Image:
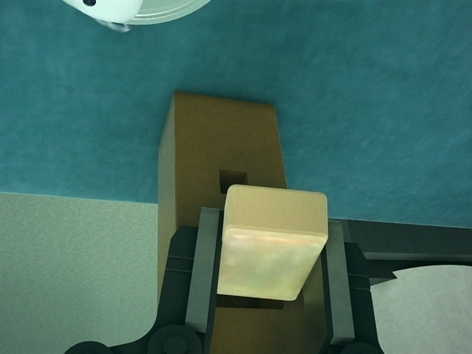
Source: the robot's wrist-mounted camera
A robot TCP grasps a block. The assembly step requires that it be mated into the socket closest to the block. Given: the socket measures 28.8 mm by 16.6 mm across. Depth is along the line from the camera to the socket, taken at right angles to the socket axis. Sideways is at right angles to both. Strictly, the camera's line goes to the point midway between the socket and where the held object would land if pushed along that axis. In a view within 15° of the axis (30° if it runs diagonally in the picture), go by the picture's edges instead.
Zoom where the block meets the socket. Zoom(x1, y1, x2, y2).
zoom(160, 154, 360, 354)
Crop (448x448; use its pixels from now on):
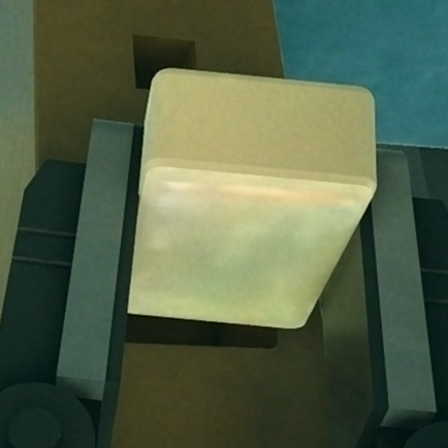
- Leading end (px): [210, 279]
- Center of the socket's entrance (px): [186, 295]
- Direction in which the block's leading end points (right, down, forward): [-0.10, 0.57, 0.82]
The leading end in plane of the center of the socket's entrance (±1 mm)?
No
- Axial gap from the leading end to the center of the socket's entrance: 19.8 mm
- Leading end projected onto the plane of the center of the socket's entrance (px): [172, 337]
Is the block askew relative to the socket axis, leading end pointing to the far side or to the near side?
Far side
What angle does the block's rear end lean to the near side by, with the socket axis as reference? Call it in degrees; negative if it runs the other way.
7
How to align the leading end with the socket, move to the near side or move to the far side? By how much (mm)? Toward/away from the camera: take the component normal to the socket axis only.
7.5 mm to the far side
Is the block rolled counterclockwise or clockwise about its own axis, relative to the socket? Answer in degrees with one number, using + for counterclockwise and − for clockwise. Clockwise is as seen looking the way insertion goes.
-8
